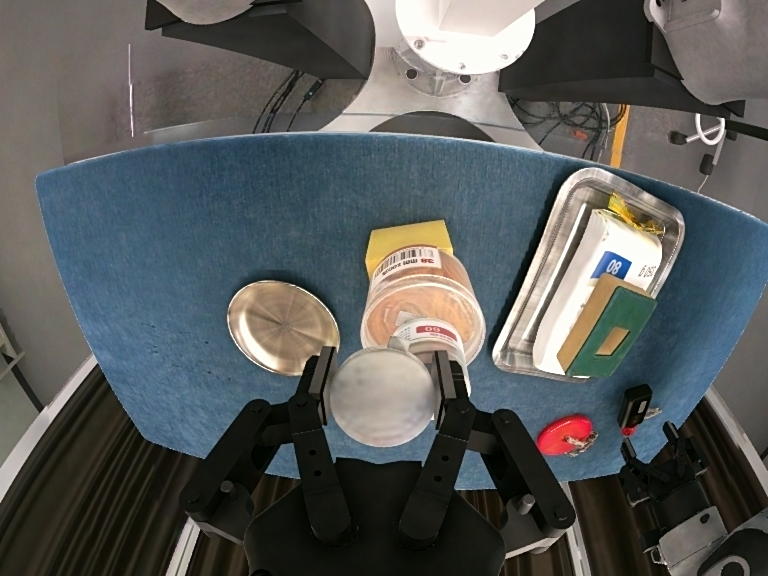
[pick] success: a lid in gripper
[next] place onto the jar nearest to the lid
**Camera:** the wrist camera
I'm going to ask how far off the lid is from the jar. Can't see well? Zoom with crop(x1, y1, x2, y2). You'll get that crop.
crop(260, 180, 570, 490)
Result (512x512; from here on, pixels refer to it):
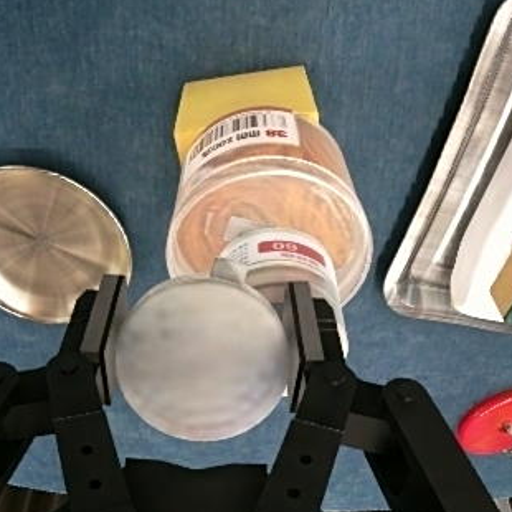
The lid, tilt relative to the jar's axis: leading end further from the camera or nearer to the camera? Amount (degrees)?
Further, 26.9°
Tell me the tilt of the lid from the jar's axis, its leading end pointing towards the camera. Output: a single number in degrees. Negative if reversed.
-26.9
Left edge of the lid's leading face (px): [119, 352]
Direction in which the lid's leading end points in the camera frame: [0.03, -0.04, 1.00]
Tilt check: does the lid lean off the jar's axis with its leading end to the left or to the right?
Left
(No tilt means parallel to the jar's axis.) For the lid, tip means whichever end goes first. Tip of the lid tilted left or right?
Left
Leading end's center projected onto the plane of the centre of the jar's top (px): [205, 322]
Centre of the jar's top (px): [278, 354]
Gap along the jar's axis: 14.0 mm
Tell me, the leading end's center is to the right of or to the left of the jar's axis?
Left
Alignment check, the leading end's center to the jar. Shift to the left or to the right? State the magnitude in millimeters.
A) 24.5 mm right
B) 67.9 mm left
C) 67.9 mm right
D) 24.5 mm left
A
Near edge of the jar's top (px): [281, 302]
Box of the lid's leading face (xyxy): [120, 272, 286, 426]
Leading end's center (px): [203, 353]
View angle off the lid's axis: 20.4°
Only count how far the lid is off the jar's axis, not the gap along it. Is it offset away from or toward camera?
Toward
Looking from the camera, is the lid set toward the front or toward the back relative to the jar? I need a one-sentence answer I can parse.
It is set toward the front.
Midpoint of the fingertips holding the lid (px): [204, 308]
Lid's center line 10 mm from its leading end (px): [202, 365]
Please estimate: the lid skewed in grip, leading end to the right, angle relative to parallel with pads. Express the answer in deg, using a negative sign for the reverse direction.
+0.4
